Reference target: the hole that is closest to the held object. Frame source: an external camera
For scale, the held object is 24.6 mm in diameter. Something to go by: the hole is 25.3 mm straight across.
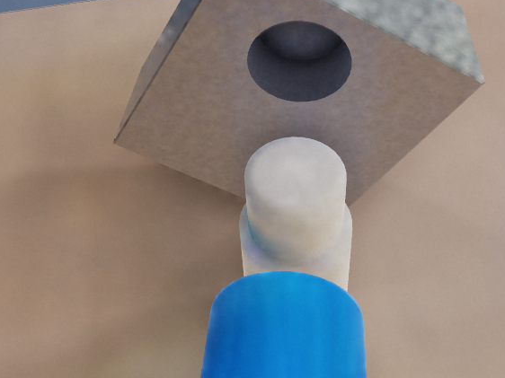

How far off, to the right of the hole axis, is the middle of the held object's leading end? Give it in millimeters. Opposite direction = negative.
0.4

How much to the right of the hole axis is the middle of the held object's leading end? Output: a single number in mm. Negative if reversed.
0.4

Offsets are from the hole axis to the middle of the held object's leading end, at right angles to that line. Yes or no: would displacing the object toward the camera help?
Yes

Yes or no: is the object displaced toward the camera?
No

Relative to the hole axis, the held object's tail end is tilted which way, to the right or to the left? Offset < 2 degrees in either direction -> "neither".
neither

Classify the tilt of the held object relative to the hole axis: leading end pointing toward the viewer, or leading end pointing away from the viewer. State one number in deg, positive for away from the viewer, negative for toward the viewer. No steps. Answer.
4

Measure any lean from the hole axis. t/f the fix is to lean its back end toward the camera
false

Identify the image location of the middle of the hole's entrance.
[299, 63]

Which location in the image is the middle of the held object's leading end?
[286, 318]

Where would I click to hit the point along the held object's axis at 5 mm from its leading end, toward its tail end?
[285, 349]

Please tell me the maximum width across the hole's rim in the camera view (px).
104 px

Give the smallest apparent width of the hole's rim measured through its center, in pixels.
80 px

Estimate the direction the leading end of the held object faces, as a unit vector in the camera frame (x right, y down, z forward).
[0.07, -0.54, 0.84]

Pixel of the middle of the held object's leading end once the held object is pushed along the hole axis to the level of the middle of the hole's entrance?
[300, 69]

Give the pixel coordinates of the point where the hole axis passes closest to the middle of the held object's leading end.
[284, 312]
